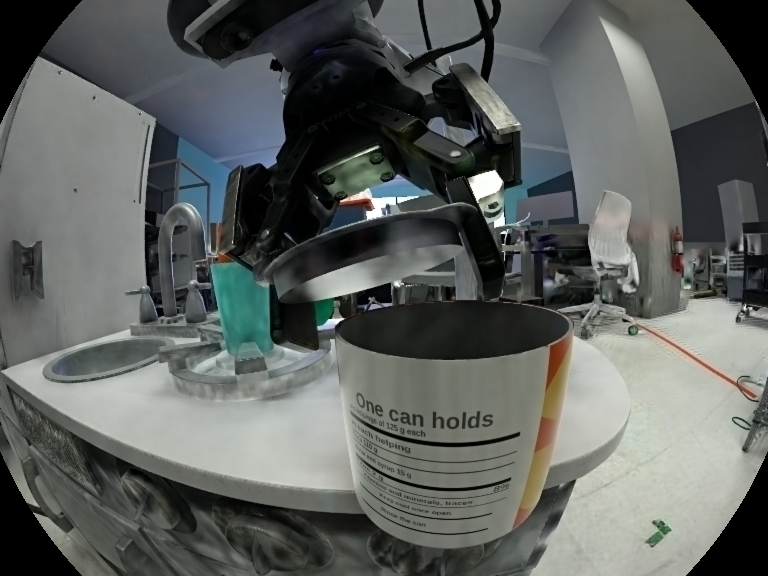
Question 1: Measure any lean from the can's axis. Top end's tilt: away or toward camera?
away
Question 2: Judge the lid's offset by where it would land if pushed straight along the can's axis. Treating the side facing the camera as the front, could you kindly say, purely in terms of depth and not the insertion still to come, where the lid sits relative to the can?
Behind it
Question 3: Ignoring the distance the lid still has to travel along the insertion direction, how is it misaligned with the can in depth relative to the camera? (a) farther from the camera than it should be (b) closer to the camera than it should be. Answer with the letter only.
a
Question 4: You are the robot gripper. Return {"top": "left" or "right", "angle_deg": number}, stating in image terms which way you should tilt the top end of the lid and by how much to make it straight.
{"top": "right", "angle_deg": 14}
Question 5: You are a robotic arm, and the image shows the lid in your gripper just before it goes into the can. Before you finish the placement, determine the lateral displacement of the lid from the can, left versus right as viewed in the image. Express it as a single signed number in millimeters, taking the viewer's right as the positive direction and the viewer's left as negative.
-23.3 mm
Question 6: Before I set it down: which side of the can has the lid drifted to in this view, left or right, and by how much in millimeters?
Left, 23.3 millimeters
